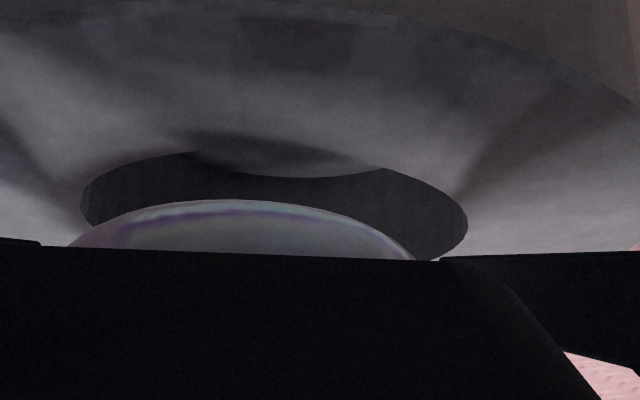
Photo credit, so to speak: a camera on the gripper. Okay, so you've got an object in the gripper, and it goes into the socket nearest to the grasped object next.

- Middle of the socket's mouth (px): [275, 229]
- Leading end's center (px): [245, 253]
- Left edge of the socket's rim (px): [83, 216]
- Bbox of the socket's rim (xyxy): [79, 149, 467, 278]
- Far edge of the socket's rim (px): [269, 277]
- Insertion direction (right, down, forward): [0.04, -0.93, 0.36]
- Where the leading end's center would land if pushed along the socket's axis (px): [248, 218]

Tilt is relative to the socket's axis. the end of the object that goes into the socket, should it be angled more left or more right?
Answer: right

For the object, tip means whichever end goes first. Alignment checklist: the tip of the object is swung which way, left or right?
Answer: left

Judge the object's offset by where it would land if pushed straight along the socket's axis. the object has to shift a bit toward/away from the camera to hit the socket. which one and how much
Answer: away, 5.0 mm

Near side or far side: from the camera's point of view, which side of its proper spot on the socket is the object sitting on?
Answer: Near side

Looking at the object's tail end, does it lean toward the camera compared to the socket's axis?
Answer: Yes

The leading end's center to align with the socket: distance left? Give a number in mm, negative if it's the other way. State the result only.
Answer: -5.2

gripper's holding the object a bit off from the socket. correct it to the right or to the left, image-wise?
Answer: to the right
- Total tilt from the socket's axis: 2°
